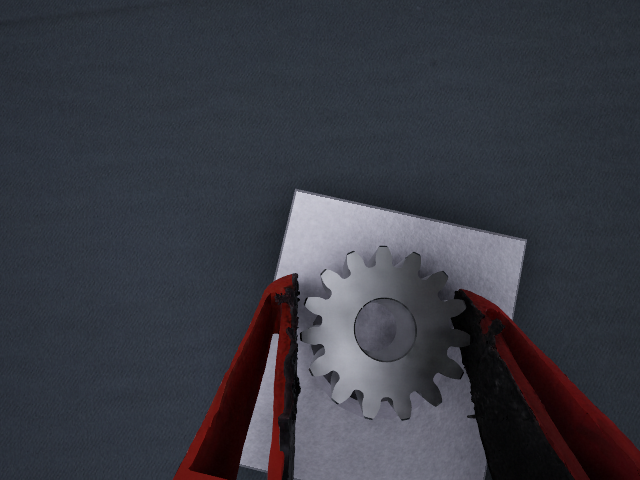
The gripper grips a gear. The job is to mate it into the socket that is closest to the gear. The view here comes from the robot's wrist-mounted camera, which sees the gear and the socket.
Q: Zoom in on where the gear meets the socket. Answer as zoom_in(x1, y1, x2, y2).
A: zoom_in(220, 130, 570, 480)
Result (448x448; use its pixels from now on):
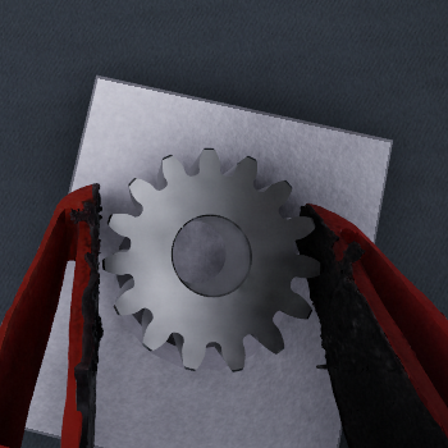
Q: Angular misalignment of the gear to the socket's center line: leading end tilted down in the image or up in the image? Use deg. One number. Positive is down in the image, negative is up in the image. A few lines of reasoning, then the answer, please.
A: Leading end at [195, 251]
20 mm back along its center line: [207, 254]
If it were straight, that would be at [208, 266]
The difference has a component of 11.7 px up in the image
At about 4.98 px/mm, that's 11.7 / 4.98 = 2.3 mm
Its back end leans asin(2.3 / 20) = 7° that way, so its leading end points down in the image
Answer: 7
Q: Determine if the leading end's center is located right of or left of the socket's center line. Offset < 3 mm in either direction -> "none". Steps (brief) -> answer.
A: Leading end at [195, 251], socket at [201, 278]
Gap along the axis ≈ 5.5 mm
Pushed straight in, it lands at [192, 248]
Its miss has a component of 8.4 px left
Scale that way ≈ 3.87 px/mm
Offset = 8.4 / 3.87 = 2.2 mm
Answer: none
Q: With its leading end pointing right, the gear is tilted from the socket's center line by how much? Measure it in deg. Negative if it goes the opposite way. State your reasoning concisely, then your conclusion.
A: Leading end at [195, 251]
20 mm back along its center line: [207, 254]
If it were straight, that would be at [208, 266]
The difference has a component of 0.4 px left
At about 4.89 px/mm, that's 0.4 / 4.89 = 0.1 mm
Its back end leans asin(0.1 / 20) = 0° that way
Answer: 0
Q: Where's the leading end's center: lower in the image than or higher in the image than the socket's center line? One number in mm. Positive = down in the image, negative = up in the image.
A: -7.6
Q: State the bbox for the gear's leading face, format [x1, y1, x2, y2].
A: [109, 167, 280, 342]
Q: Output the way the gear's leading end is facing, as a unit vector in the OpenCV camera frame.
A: [0.02, 0.21, 0.98]
